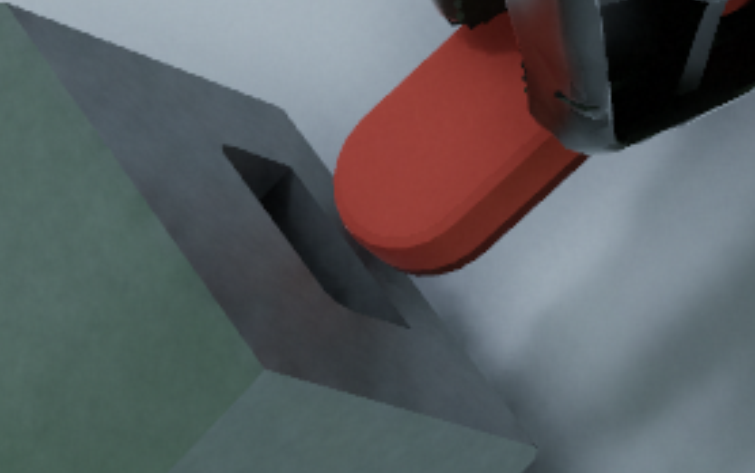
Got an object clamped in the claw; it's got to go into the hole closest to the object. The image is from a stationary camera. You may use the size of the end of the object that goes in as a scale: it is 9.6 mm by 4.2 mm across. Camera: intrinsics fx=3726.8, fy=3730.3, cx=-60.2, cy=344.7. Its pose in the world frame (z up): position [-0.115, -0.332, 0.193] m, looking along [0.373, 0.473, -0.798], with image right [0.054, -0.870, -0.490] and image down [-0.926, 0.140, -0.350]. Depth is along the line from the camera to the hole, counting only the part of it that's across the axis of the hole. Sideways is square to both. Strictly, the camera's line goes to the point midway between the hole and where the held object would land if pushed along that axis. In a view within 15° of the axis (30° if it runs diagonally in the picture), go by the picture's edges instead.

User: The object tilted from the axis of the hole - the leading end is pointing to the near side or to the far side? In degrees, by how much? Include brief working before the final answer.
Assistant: If it were straight, the object would be seen about 74° from end-on
It's seen about 84° from end-on
Its back end leans 84 - 74 = 10° to the far side, so its leading end points to the near side
Answer: 10° to the near side
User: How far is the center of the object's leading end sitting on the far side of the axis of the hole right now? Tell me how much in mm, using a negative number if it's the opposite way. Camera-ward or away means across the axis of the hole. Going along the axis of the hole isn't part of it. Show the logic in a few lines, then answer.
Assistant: Leading end at [359, 240], hole at [312, 234]
Gap along the axis ≈ 0.7 mm
Pushed straight in, it lands at [349, 250]
Its miss has a component of 13.9 px to the far side
Scale that way ≈ 5.28 px/mm
Offset = 13.9 / 5.28 = 2.6 mm
Answer: 2.6
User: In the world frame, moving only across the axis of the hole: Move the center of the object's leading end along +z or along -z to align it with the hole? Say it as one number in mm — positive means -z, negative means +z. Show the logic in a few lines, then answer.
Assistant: Move right ≈ -2.1 mm, along [-0.62, -0.56, -0.55]
Move to the far side ≈ -2.6 mm, along [0.58, 0.15, -0.80]
z: -2.1 × -0.55 + -2.6 × -0.8 = 3.2 mm
Answer: -3.2
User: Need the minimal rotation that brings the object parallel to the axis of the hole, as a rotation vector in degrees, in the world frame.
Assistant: [-8, -6, -3]
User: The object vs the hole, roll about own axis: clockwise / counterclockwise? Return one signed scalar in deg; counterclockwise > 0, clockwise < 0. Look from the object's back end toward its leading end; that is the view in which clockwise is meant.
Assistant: -1
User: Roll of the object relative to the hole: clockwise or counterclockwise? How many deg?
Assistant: 1° clockwise
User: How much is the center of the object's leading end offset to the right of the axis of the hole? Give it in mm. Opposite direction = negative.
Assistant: 2.1
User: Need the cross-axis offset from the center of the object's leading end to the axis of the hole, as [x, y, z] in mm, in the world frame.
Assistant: [-0.2, 0.8, 3.3]
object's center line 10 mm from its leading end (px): [494, 114]
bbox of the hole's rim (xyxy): [212, 138, 412, 330]
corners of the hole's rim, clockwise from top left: [212, 138], [291, 167], [412, 330], [334, 305]
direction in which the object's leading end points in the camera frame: [-0.71, 0.68, 0.20]
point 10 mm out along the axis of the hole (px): [436, 102]
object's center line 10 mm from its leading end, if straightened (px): [483, 110]
